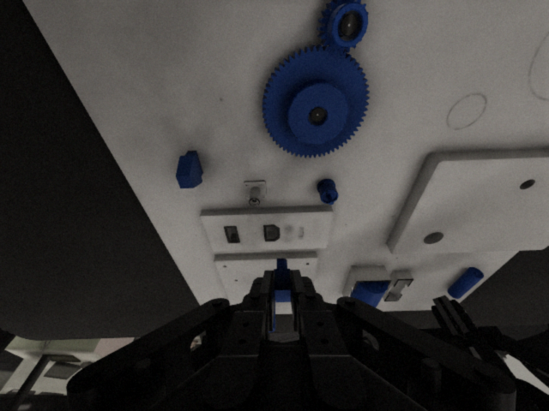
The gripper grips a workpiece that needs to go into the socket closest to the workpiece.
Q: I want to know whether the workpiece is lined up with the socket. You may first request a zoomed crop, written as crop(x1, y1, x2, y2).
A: crop(220, 220, 340, 340)
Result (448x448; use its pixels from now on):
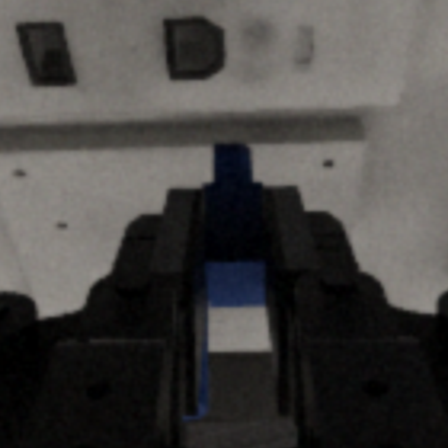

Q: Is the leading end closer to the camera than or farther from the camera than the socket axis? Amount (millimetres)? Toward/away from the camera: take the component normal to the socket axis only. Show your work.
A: Leading end at (233,163), socket at (195,50)
Gap along the axis ≈ 33.4 mm
Pushed straight in, it lands at (228,48)
Its miss has a component of 0.6 px closer to the camera
Scale that way ≈ 2.69 px/mm
Offset = 0.6 / 2.69 = 0.2 mm
=> closer, 0.2 mm

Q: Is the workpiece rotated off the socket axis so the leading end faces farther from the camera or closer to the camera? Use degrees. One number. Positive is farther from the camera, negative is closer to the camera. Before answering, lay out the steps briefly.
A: If it were straight, the workpiece would be seen about 56° from end-on
It's seen about 60° from end-on
Its tail end leans 60 - 56 = 4° farther from the camera, so its leading end points closer to the camera
=> -4

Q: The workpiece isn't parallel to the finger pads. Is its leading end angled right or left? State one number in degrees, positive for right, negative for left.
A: 0

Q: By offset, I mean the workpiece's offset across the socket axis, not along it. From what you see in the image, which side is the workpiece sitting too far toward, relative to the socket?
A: The right

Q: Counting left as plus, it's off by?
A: -8.4 mm
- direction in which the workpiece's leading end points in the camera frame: [0.00, -0.70, 0.71]
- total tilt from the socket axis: 4°
